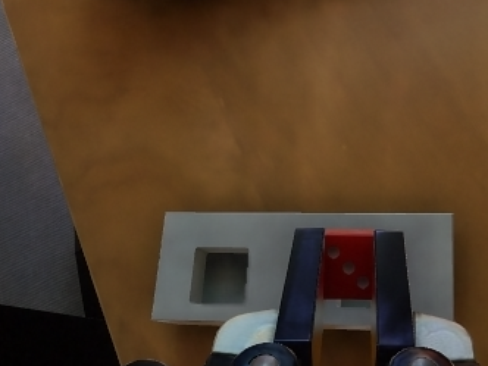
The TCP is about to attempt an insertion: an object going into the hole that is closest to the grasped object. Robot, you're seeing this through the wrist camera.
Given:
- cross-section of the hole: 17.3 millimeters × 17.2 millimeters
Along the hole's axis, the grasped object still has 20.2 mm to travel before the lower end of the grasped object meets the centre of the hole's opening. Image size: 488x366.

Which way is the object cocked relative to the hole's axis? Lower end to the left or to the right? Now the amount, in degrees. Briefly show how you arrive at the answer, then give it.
Lower end at (350, 259)
10 mm back along its center line: (348, 264)
If it were straight, that would be at (344, 251)
The difference has a component of 4.4 px to the right
At about 4.08 px/mm, that's 4.4 / 4.08 = 1.1 mm
Its upper end leans asin(1.1 / 10) = 6° that way, so its lower end points to the left
=> left, 6 degrees
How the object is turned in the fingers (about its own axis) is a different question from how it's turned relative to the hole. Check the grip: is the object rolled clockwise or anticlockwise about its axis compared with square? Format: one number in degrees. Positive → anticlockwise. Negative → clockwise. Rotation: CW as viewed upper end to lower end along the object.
1
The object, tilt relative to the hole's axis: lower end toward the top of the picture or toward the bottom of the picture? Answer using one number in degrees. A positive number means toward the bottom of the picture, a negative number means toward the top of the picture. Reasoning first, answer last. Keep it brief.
Lower end at (350, 259)
10 mm back along its center line: (348, 264)
If it were straight, that would be at (344, 251)
The difference has a component of 11.8 px toward the bottom of the picture
At about 4.08 px/mm, that's 11.8 / 4.08 = 2.9 mm
Its upper end leans asin(2.9 / 10) = 17° that way, so its lower end points toward the top of the picture
=> -17
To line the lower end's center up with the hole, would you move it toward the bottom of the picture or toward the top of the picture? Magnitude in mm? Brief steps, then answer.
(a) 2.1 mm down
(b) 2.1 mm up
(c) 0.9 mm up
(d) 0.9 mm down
Lower end at (350, 259), hole at (366, 278)
Gap along the axis ≈ 20.2 mm
Pushed straight in, it lands at (359, 271)
Its miss has a component of 7.1 px toward the top of the picture
Scale that way ≈ 3.4 px/mm
Offset = 7.1 / 3.4 = 2.1 mm
=> a
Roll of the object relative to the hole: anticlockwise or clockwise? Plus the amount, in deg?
0 degrees
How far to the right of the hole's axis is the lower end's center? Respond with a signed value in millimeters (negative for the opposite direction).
-1.9
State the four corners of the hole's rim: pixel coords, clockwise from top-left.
(338, 248), (396, 249), (394, 308), (335, 307)
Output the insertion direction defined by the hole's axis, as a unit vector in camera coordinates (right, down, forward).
[0.12, 0.27, 0.96]
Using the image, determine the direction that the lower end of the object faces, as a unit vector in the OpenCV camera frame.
[0.01, -0.02, 1.00]
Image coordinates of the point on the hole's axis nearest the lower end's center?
(357, 266)
